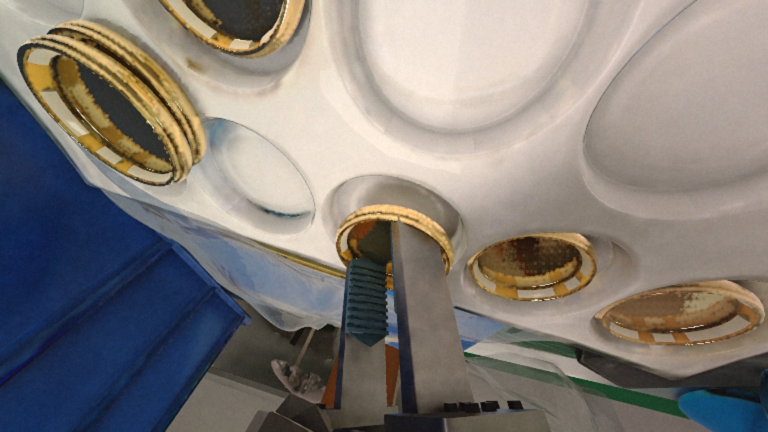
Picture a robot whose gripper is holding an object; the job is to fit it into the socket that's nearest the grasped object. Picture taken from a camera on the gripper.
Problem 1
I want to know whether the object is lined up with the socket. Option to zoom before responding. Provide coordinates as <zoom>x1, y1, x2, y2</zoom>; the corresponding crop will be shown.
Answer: <zoom>330, 80, 610, 360</zoom>
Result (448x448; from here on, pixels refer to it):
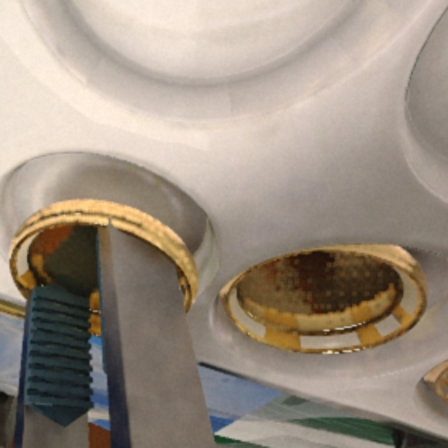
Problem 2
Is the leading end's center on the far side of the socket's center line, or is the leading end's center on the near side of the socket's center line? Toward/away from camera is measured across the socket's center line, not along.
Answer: far side
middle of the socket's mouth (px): (96, 248)
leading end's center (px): (102, 265)
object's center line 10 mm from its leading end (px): (97, 287)
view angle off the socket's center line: 49.0 degrees
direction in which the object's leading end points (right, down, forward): [0.23, -0.66, 0.71]
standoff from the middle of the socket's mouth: 3.8 mm
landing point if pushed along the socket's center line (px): (105, 258)
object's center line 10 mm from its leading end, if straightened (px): (96, 287)
